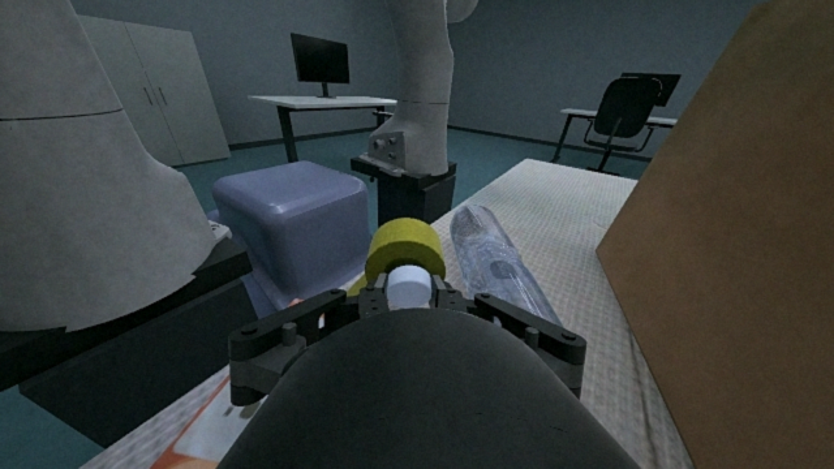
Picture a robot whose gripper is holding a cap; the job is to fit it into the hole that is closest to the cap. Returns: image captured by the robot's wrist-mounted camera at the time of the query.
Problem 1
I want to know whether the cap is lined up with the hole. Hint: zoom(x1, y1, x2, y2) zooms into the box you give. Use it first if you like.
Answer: zoom(340, 200, 480, 340)
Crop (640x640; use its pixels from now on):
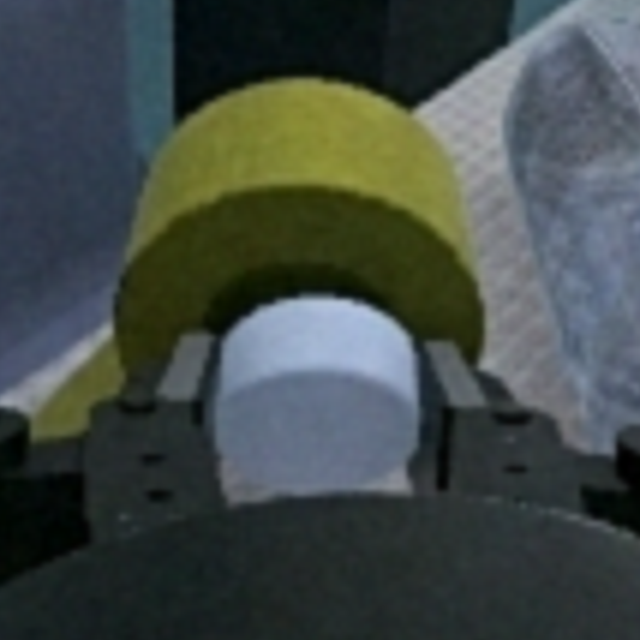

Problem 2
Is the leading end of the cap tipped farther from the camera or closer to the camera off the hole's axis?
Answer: Closer

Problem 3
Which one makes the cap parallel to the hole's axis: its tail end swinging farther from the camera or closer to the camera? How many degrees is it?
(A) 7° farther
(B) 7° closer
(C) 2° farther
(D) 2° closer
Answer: B

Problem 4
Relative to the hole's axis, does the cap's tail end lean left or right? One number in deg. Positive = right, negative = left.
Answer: 1
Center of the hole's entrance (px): (299, 339)
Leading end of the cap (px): (317, 361)
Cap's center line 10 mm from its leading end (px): (317, 411)
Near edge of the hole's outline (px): (301, 260)
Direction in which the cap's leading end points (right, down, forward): [-0.02, -0.63, 0.78]
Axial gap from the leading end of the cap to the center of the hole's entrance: 7.4 mm
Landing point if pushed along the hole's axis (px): (317, 331)
